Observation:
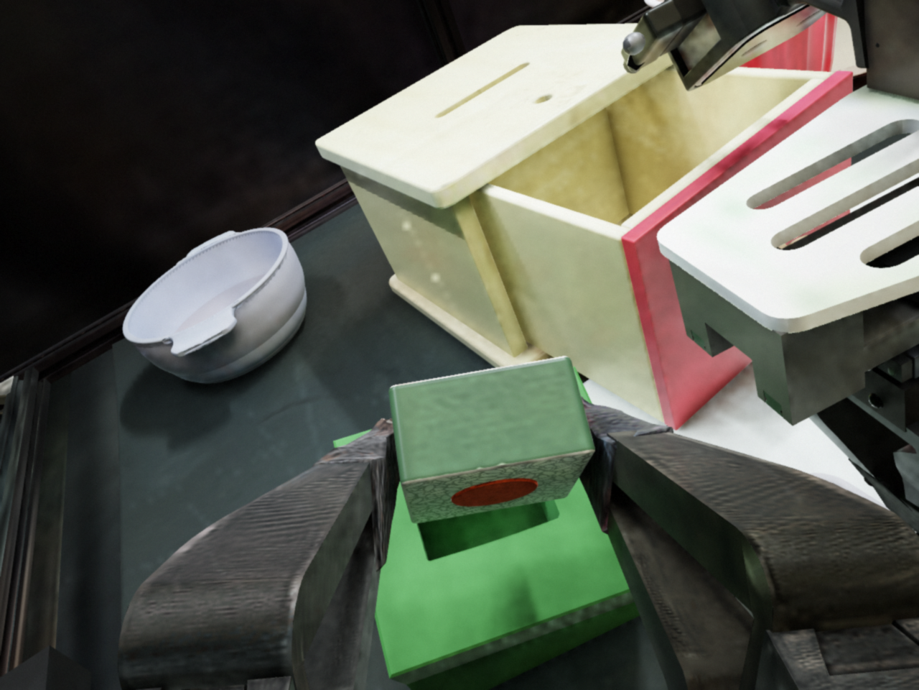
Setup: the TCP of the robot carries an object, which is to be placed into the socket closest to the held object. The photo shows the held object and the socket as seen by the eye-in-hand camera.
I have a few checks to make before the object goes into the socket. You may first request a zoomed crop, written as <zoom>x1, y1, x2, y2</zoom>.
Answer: <zoom>300, 330, 620, 650</zoom>
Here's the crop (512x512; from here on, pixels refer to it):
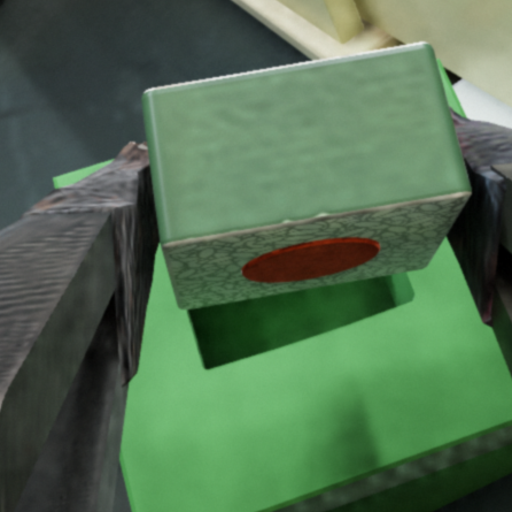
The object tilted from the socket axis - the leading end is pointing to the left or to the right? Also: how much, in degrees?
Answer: left, 1.3 degrees
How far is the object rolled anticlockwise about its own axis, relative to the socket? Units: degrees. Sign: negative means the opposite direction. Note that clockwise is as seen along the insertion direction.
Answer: -8.3
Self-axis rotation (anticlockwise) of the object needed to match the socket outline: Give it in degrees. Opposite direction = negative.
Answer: 8.3
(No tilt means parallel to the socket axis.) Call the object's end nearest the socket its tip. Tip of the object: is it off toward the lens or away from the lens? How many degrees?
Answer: Away from the lens, 4.1°
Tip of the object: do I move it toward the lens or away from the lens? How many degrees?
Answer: Toward the lens, 4.1°
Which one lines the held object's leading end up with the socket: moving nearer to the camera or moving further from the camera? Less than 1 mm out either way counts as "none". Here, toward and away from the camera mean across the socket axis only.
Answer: none
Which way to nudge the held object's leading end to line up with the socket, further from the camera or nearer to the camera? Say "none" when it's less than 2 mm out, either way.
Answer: none
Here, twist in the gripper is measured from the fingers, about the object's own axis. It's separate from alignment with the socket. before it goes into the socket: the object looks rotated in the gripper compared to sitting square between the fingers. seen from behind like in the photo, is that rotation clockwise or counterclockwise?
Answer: counterclockwise
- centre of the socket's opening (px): [291, 274]
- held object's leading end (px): [291, 220]
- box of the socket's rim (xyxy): [168, 182, 417, 373]
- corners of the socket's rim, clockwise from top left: [168, 247], [370, 182], [417, 301], [204, 373]
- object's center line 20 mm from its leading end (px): [294, 180]
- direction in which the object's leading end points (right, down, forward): [0.01, 0.43, 0.90]
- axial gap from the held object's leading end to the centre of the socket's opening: 2.95 cm
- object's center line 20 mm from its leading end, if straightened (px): [290, 170]
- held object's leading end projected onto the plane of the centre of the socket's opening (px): [291, 275]
